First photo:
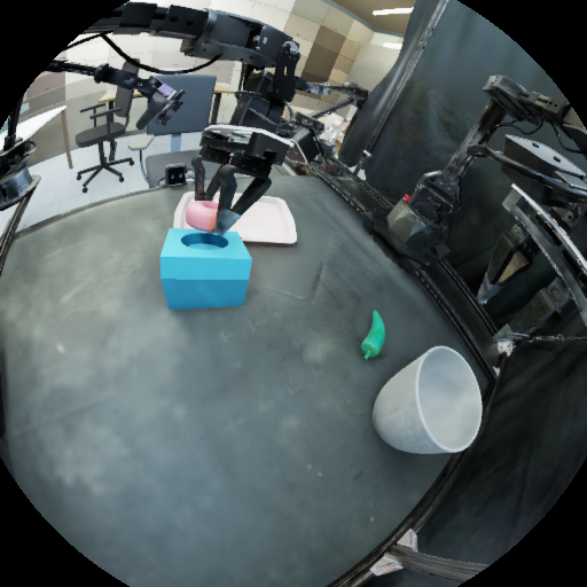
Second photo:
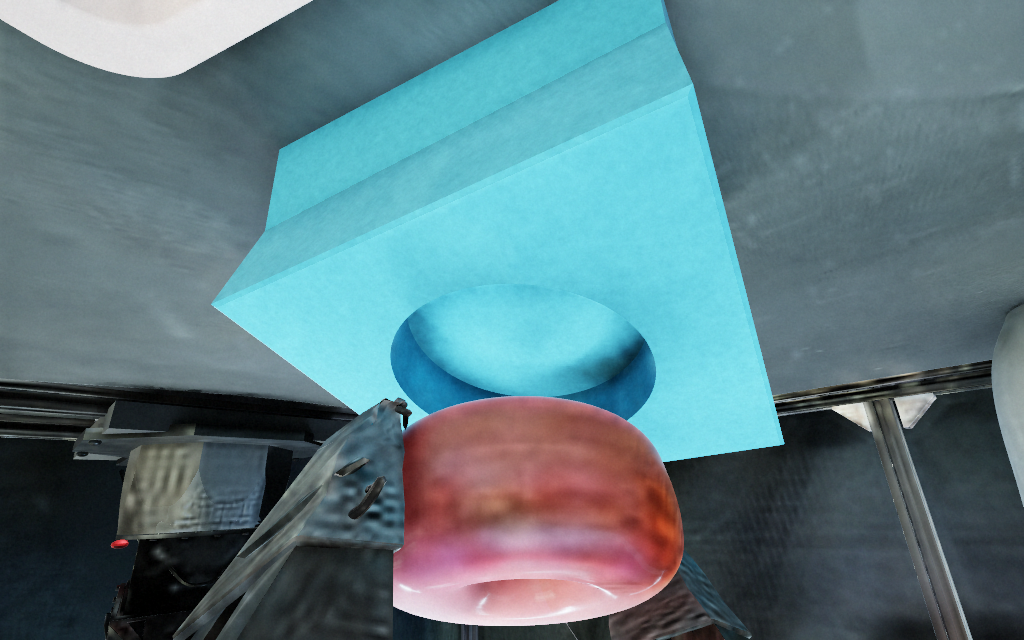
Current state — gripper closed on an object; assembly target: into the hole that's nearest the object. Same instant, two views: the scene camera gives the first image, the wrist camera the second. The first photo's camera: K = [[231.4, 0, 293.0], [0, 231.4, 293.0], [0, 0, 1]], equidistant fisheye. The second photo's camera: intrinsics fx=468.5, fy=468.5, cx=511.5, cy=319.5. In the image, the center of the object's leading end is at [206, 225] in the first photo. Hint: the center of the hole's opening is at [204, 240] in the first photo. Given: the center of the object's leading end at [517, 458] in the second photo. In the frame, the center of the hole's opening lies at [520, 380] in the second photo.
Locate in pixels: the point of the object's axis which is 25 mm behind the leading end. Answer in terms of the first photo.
[211, 206]
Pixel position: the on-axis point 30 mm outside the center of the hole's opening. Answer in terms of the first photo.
[207, 217]
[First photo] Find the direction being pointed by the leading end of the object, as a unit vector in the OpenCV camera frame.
[-0.34, 0.81, 0.48]
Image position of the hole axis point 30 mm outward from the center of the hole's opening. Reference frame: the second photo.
[509, 505]
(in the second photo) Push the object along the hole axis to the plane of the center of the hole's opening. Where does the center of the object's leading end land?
[524, 380]
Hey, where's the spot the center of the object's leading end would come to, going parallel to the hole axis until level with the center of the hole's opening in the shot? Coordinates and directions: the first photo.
[205, 240]
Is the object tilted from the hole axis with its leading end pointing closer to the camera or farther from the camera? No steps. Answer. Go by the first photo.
farther
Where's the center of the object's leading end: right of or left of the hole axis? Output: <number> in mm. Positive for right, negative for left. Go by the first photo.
1
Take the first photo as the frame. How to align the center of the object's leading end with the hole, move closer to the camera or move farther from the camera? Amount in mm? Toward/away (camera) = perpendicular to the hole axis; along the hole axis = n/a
0 mm
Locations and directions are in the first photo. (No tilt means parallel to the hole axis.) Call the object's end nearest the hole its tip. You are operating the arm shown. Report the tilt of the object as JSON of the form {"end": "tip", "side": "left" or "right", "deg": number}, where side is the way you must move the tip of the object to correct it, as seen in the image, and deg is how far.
{"end": "tip", "side": "right", "deg": 5.7}
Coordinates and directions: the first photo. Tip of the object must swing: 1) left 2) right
2
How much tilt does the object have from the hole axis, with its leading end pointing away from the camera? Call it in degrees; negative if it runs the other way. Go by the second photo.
0.0
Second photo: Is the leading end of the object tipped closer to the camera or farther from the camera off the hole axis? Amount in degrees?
0.0°
